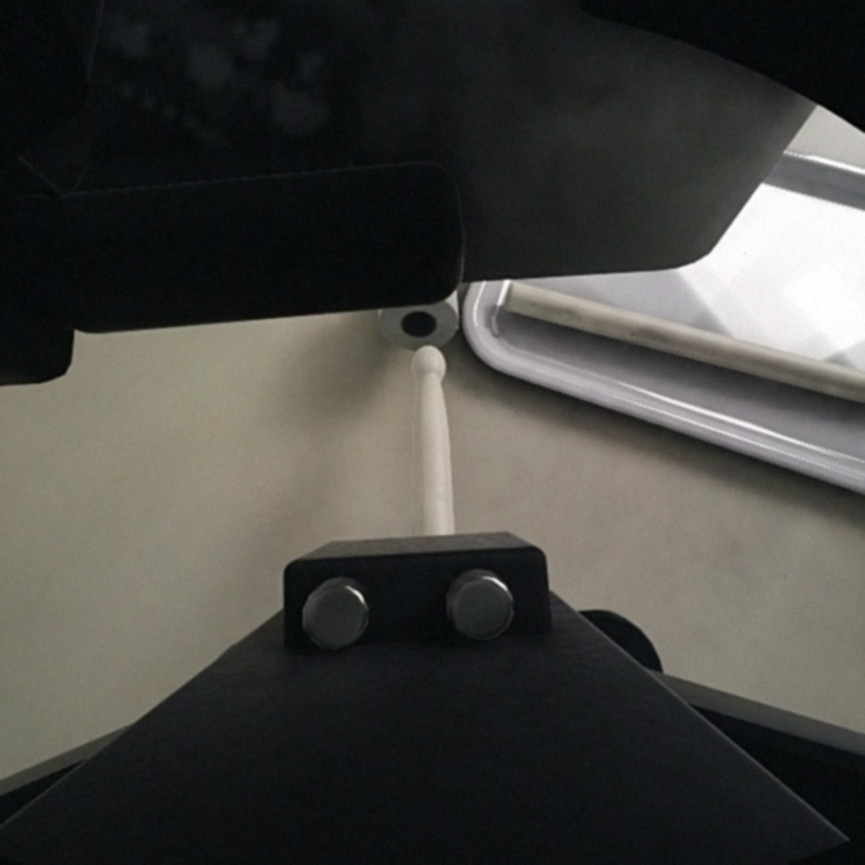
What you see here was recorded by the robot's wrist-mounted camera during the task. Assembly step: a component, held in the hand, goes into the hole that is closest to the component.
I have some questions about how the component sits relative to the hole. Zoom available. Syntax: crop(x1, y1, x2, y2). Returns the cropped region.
crop(330, 250, 520, 440)
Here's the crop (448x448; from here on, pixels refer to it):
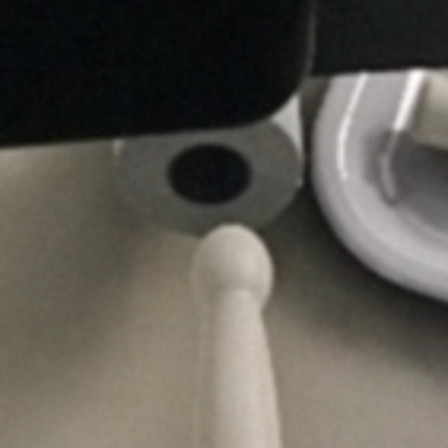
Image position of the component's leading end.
[230, 233]
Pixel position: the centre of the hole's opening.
[209, 175]
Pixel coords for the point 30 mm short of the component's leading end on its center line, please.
[234, 368]
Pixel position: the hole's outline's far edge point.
[210, 203]
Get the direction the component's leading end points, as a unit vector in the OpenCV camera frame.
[-0.03, -0.86, 0.50]
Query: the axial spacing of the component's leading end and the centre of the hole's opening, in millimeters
14 mm
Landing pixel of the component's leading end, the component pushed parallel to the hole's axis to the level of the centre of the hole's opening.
[228, 175]
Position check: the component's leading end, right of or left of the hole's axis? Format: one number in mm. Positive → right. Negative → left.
4
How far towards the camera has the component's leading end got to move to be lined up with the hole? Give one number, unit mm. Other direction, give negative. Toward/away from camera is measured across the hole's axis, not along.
0
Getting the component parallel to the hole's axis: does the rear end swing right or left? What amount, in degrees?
right, 0.3°
